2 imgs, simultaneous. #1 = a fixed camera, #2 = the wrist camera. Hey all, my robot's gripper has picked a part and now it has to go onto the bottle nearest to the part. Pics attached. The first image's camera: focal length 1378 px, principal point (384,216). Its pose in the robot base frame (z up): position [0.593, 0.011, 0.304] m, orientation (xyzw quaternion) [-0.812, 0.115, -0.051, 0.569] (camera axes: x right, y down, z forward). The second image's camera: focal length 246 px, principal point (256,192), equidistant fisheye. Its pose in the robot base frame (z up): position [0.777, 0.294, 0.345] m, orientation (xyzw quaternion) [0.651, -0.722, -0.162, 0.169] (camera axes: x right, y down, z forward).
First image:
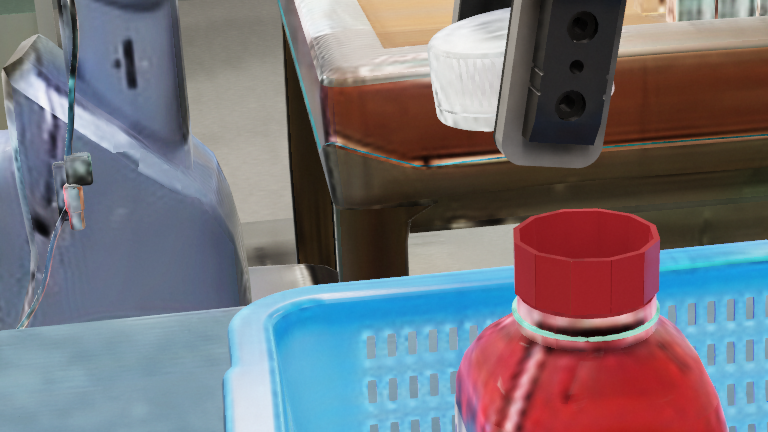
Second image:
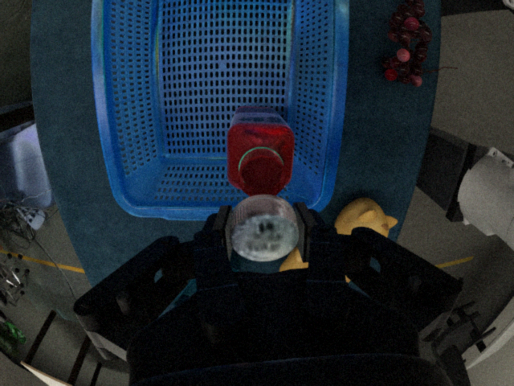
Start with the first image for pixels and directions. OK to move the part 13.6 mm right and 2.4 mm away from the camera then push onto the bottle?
No. Tilt the part's rear end 7° right and 2° away from the camera, pivoting on its leading end. Then make that move, and slide it straight on.
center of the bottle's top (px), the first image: (585,233)
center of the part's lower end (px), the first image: (524,99)
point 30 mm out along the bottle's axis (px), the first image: (585,109)
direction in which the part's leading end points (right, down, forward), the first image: [0.18, 0.91, 0.37]
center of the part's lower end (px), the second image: (263,221)
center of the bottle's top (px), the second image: (262,178)
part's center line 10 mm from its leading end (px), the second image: (264,232)
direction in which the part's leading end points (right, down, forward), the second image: [-0.04, -0.57, 0.82]
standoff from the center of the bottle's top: 33.3 mm
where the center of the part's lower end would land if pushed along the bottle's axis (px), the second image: (260,195)
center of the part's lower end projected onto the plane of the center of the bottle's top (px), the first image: (526,237)

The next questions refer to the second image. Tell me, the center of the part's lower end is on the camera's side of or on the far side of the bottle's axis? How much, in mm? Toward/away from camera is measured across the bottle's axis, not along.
13.6 mm to the far side

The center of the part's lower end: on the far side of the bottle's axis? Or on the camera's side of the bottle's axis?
far side

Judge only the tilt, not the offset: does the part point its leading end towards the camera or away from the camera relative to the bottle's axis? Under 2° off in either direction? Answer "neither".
towards

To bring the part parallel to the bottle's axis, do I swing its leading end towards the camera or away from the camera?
away
